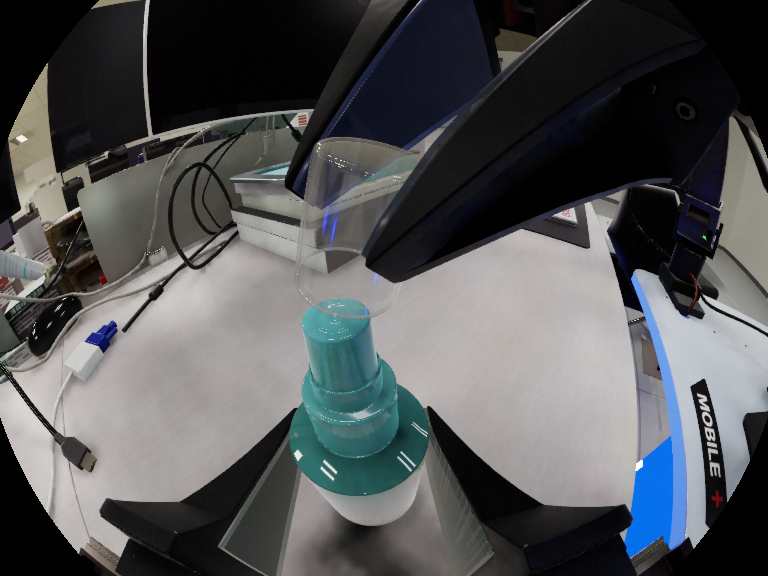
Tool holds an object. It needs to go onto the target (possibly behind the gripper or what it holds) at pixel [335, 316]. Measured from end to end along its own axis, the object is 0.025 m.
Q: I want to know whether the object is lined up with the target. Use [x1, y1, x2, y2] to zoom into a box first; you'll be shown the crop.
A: [160, 70, 490, 400]
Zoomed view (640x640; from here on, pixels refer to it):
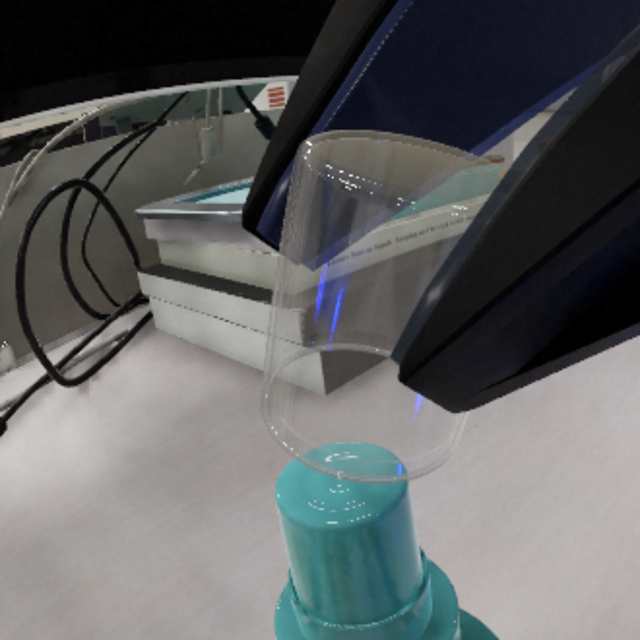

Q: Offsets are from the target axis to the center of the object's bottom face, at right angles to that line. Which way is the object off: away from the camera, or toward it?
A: away

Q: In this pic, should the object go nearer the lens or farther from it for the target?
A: Nearer

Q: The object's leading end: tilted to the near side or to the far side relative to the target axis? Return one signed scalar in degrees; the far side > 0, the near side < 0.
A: 11

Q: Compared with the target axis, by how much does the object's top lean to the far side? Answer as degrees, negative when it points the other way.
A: -11

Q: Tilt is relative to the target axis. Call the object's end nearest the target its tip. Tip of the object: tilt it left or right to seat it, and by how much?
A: Right by 14°

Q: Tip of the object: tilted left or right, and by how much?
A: Left by 14°
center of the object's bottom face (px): (362, 406)
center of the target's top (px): (340, 478)
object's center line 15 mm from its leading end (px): (393, 274)
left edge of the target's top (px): (272, 486)
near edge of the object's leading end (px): (369, 484)
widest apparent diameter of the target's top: 136 px
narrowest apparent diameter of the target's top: 86 px
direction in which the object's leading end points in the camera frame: [-0.25, 0.73, 0.64]
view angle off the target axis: 52°
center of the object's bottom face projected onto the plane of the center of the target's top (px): (368, 464)
